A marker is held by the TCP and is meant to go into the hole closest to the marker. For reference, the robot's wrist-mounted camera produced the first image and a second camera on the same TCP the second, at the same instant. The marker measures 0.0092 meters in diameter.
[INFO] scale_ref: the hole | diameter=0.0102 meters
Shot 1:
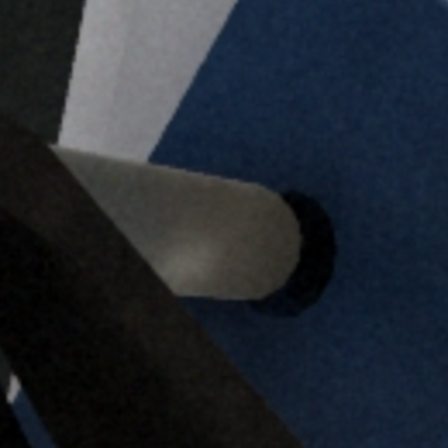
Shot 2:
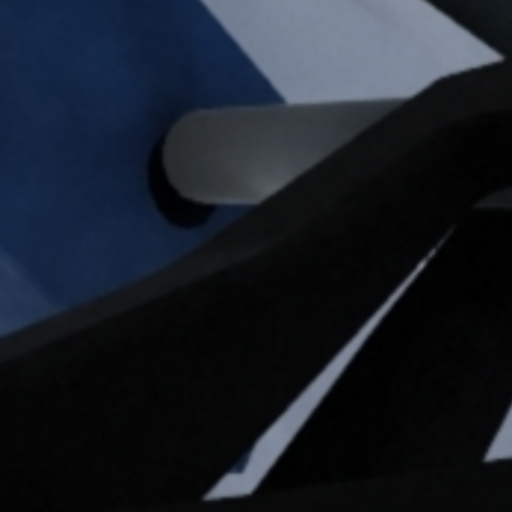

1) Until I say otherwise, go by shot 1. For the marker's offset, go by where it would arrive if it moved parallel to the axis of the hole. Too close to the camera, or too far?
Too far.
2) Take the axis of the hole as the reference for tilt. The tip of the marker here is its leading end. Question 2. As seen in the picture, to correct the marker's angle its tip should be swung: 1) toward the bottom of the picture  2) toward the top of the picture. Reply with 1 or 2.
1
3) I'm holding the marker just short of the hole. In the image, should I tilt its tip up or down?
Down
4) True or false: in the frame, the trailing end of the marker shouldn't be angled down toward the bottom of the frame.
True
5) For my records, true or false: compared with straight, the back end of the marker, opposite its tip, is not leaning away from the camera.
True
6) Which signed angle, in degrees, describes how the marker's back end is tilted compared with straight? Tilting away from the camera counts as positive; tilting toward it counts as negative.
-9°
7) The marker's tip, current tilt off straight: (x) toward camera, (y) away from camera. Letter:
y
